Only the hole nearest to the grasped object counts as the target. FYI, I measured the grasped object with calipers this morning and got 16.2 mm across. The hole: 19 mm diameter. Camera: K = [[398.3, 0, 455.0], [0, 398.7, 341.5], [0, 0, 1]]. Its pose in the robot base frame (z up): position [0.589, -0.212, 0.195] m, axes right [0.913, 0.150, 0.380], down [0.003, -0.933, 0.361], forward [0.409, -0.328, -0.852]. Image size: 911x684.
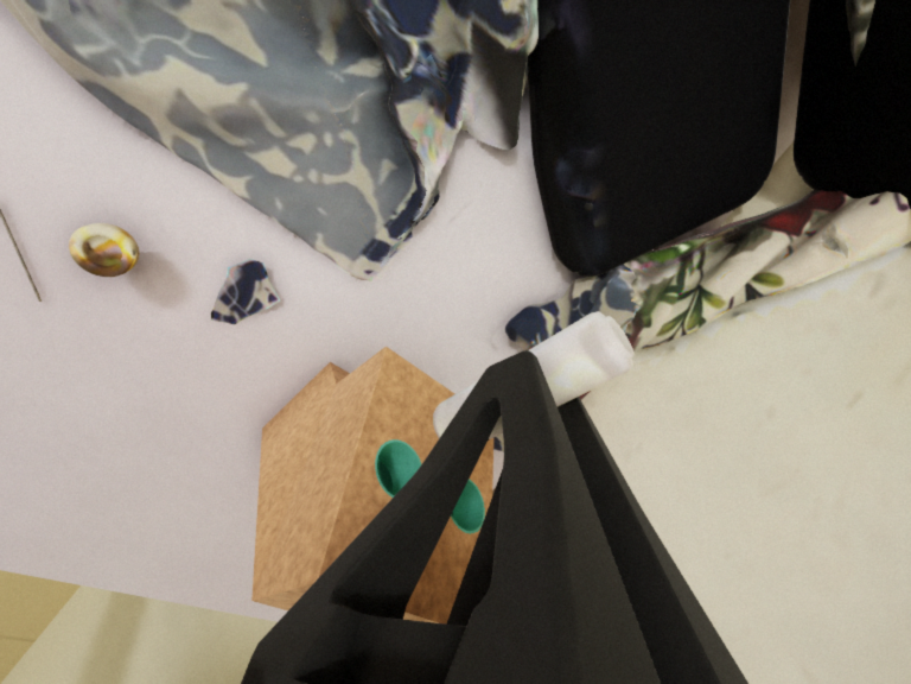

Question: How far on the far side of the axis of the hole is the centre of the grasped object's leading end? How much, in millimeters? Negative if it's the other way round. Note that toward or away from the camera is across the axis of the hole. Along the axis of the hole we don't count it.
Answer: -1

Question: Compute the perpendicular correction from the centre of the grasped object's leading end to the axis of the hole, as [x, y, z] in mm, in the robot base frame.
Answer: [1.9, -3.2, 2.7]

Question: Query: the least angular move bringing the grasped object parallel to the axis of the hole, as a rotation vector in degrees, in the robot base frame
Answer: [2, -1, 1]

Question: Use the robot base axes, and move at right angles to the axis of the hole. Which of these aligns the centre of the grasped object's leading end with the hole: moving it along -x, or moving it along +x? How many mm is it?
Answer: 2 mm +x

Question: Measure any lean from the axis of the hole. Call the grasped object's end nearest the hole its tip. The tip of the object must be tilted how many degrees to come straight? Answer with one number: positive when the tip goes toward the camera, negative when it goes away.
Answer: -2°

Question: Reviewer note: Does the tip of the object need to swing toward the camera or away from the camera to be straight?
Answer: The tip needs to swing 2° away from the camera.

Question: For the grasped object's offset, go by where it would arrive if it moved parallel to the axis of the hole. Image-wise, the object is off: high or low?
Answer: High

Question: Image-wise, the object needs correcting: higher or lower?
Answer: Lower

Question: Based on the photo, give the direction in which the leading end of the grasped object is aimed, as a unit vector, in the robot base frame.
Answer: [-0.44, -0.73, -0.52]

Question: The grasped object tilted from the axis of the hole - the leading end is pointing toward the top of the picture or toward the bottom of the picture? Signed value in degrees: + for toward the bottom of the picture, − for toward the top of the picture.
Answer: 1

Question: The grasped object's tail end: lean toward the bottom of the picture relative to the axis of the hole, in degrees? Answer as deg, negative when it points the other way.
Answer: -1
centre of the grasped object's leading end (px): [447, 429]
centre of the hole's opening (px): [400, 469]
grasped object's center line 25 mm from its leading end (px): [510, 395]
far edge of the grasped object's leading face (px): [460, 423]
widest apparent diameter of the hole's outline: 57 px
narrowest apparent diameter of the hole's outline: 42 px
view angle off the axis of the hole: 42 degrees
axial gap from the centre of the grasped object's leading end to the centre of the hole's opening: 27 mm
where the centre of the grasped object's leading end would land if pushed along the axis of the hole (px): [393, 457]
